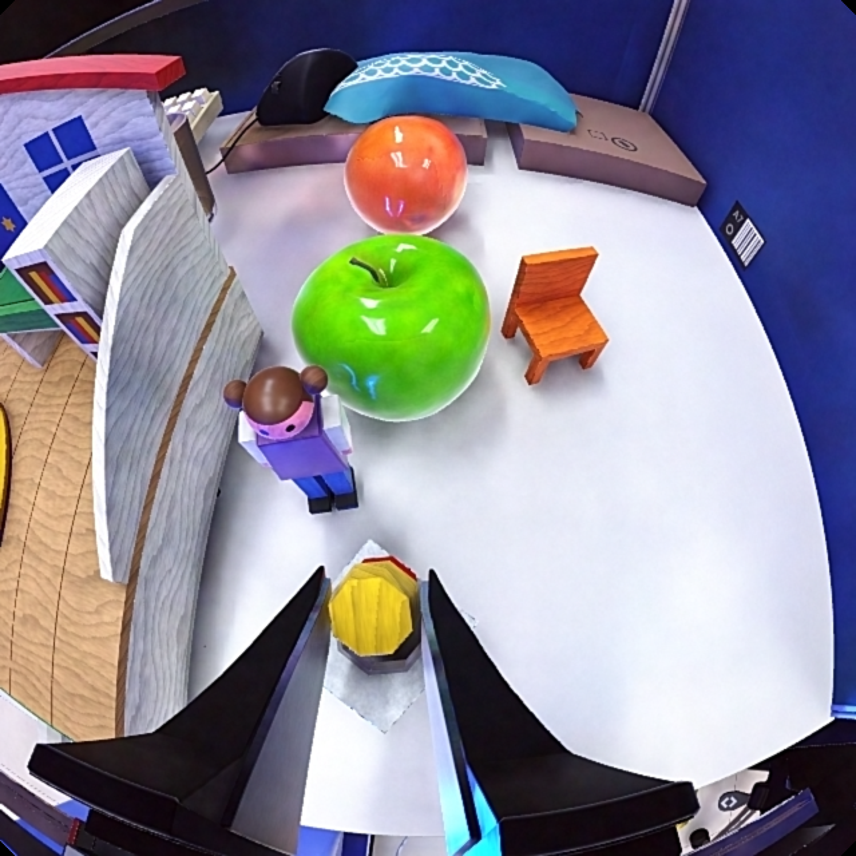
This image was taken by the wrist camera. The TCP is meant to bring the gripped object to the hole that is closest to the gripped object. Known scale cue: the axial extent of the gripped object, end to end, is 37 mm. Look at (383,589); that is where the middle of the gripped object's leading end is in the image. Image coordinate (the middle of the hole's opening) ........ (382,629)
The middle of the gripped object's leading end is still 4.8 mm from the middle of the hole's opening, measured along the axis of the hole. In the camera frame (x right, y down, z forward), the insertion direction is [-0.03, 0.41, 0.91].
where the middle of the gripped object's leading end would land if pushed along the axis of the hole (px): (384,590)
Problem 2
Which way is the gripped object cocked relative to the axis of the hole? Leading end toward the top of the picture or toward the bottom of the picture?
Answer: up
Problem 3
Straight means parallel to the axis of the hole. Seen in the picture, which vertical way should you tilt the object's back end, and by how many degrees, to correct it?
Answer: Up, 12°
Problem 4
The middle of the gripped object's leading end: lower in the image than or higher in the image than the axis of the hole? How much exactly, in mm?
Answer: 12.8 mm higher
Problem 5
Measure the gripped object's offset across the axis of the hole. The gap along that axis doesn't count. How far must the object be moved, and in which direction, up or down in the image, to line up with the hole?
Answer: 12.8 mm down
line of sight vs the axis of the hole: 6°
